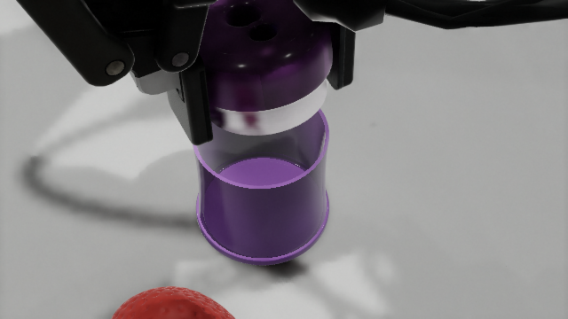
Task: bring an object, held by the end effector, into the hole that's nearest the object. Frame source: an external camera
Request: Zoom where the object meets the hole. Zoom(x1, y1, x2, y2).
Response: zoom(90, 0, 350, 260)
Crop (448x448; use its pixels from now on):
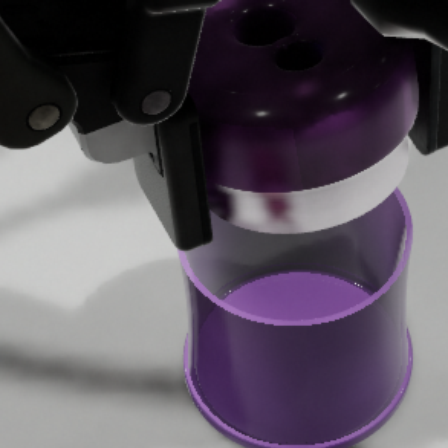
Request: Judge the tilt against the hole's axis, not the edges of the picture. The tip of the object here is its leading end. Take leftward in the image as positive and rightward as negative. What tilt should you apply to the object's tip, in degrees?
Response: 7°
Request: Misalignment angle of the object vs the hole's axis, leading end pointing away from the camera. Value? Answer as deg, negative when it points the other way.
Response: -11
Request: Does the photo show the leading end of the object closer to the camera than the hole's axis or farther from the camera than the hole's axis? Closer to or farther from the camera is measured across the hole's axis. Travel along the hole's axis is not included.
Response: farther
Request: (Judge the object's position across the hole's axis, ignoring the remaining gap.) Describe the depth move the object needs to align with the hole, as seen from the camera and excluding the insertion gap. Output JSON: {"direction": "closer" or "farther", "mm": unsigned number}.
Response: {"direction": "closer", "mm": 11.2}
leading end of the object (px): x=301, y=162
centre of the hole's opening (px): x=294, y=229
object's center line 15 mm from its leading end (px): x=290, y=97
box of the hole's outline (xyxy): [182, 146, 406, 320]
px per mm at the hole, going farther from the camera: 4.2
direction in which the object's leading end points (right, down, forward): [0.12, 0.74, 0.67]
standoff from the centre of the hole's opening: 5.8 mm
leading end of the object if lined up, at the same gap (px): x=293, y=209
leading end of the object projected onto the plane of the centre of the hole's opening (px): x=301, y=183
